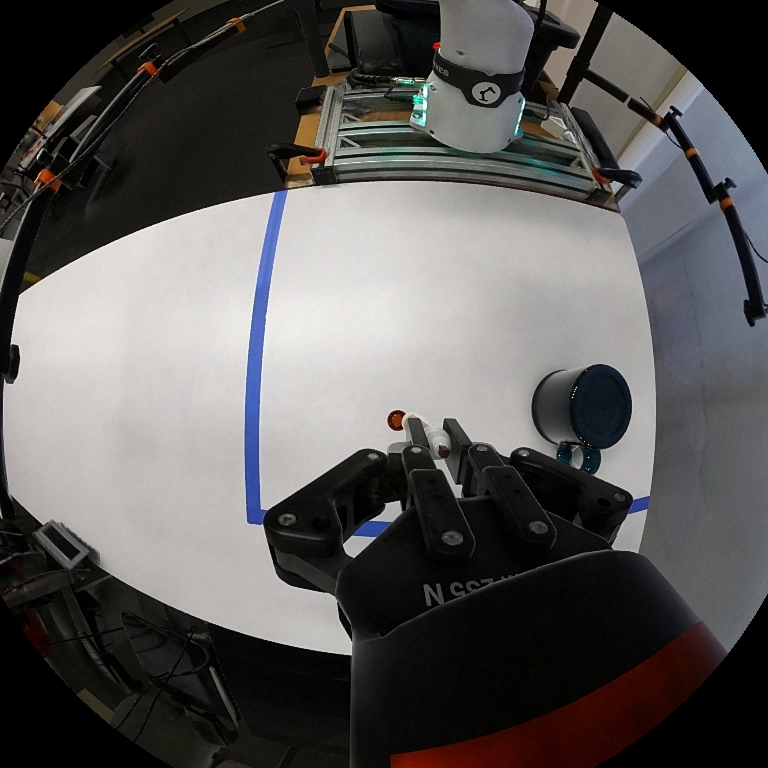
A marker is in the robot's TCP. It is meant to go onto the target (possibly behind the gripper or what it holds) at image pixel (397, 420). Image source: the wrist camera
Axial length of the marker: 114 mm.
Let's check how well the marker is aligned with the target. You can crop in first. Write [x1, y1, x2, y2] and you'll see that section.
[370, 380, 470, 480]
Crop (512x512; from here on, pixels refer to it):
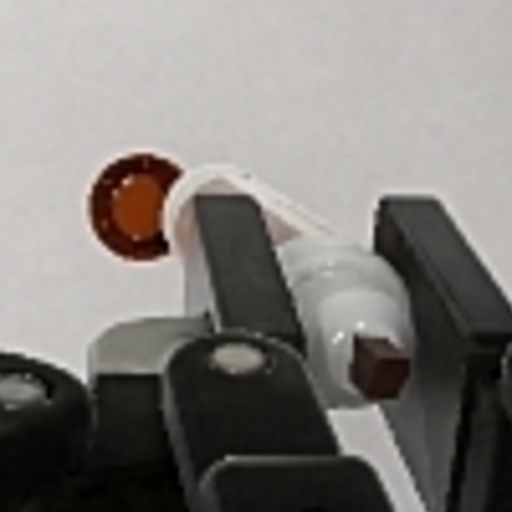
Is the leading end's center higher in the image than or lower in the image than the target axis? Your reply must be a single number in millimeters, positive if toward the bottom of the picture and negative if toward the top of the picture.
+1.2
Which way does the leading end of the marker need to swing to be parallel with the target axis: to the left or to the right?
right
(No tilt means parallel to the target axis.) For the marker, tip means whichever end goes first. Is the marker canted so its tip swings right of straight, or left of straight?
Left
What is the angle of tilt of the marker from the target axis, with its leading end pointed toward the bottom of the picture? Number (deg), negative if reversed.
-5
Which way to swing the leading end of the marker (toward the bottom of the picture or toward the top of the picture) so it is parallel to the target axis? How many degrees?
down, 5 deg
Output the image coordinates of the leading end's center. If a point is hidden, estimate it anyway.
(216, 217)
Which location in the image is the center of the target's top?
(142, 208)
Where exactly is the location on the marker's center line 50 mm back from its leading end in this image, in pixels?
(269, 267)
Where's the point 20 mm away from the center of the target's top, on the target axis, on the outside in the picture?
(140, 214)
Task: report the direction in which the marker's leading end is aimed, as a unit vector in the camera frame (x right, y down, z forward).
[-0.04, 0.00, 1.00]
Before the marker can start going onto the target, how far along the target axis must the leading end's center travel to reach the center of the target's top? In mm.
Unclear when looking along the axis: about 0 to 20 mm. A look from the side would help.
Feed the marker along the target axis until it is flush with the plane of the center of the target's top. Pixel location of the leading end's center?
(215, 215)
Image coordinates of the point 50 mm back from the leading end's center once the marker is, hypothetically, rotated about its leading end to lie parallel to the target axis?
(230, 237)
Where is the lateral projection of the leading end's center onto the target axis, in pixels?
(141, 210)
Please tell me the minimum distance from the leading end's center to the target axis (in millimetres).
12.0 mm
